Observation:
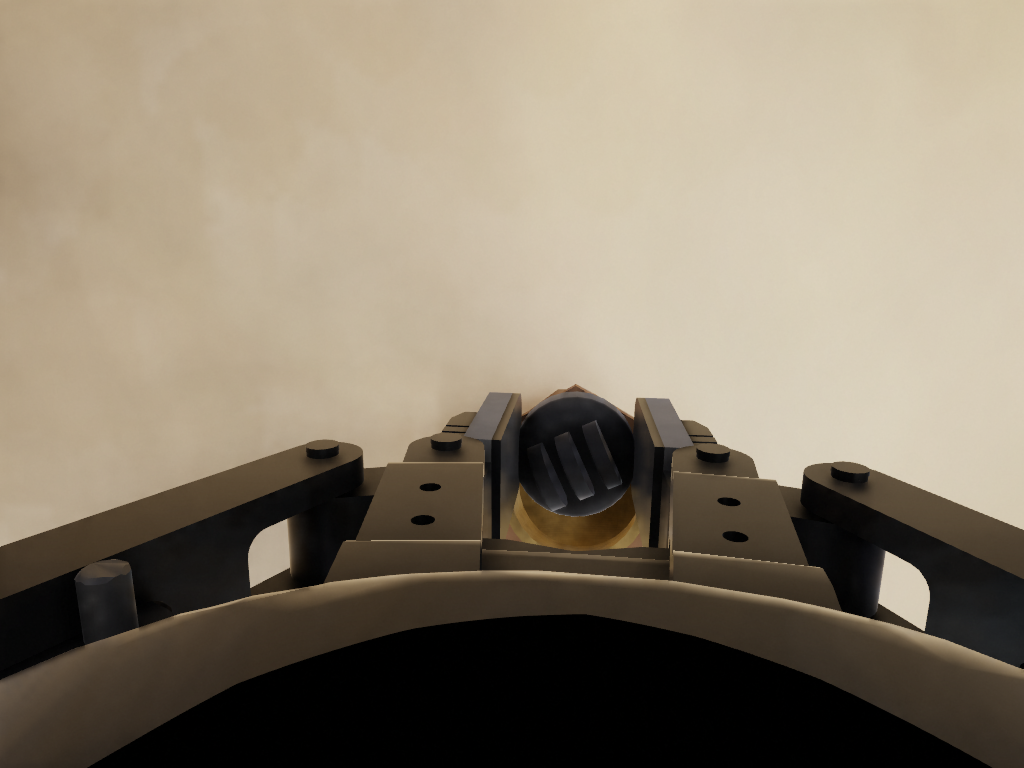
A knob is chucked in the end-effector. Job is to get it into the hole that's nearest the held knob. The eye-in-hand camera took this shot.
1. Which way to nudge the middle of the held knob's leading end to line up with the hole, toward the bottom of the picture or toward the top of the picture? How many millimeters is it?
9.8 mm down
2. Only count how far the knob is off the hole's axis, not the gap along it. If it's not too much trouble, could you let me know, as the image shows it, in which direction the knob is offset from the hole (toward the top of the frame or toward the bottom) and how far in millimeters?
Toward the top of the frame, 9.8 mm
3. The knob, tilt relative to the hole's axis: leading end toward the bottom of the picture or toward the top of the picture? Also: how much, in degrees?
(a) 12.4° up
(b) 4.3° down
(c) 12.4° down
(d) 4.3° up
a
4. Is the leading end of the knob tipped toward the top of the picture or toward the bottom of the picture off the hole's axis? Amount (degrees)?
12.4° up
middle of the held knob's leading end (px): (575, 448)
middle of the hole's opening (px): (574, 489)
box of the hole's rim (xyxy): [510, 424, 641, 555]
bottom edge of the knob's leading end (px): (575, 504)
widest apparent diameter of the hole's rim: 134 px
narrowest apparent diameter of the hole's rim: 130 px
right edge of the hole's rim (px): (642, 491)
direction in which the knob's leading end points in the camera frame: [0.10, -0.17, 0.98]
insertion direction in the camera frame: [0.18, 0.05, 0.98]
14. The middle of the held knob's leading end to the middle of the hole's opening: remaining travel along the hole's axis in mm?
Can't tell exactly from nearly end-on: roughly 1 to 19 mm. A side view would help.
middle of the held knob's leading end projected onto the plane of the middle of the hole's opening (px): (576, 447)
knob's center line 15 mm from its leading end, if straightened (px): (568, 451)
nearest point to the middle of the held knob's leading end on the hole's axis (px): (573, 491)
